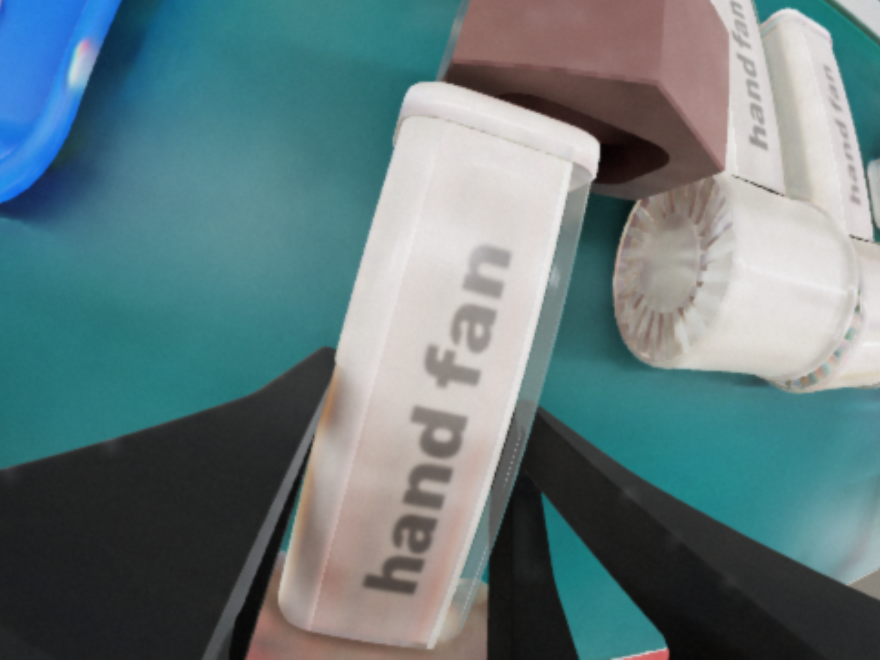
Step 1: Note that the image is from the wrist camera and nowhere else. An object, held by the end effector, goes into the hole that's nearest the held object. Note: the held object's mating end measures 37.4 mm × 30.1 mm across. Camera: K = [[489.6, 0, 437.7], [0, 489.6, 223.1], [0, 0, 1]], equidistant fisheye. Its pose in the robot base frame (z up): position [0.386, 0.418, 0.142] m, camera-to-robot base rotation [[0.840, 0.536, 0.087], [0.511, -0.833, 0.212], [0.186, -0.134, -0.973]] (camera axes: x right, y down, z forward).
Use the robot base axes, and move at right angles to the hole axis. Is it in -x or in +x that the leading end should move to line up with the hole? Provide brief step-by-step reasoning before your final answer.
Move right ≈ 14.5 mm, along [0.92, 0.26, 0.29]
Move away from the camera ≈ 4.5 mm, along [0.28, 0.08, -0.96]
x: 14.5 × 0.92 + 4.5 × 0.28 = 14.6 mm
Answer: +x
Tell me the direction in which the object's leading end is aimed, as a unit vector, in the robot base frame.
[-0.28, 0.96, 0.02]
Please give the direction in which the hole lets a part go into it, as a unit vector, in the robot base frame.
[-0.27, 0.96, 0.00]
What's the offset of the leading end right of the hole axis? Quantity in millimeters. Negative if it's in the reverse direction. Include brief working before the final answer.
Leading end at (496, 130), hole at (566, 145)
Gap along the axis ≈ 2.3 mm
Pushed straight in, it lands at (498, 120)
Its miss has a component of 72.1 px left
Scale that way ≈ 4.97 px/mm
Offset = 72.1 / 4.97 = 14.5 mm
Answer: -14.5
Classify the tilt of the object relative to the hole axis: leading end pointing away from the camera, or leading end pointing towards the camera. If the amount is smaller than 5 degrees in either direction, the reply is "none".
none
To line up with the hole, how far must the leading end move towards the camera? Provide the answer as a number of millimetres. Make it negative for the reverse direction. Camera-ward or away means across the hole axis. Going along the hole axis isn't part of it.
-4.5
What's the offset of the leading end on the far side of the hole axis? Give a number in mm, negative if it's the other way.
-4.5
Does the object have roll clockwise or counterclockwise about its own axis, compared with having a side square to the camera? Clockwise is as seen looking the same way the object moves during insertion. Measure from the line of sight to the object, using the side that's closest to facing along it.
Clockwise
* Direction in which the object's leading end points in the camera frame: [0.26, -0.95, 0.16]
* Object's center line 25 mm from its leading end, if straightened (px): (463, 253)
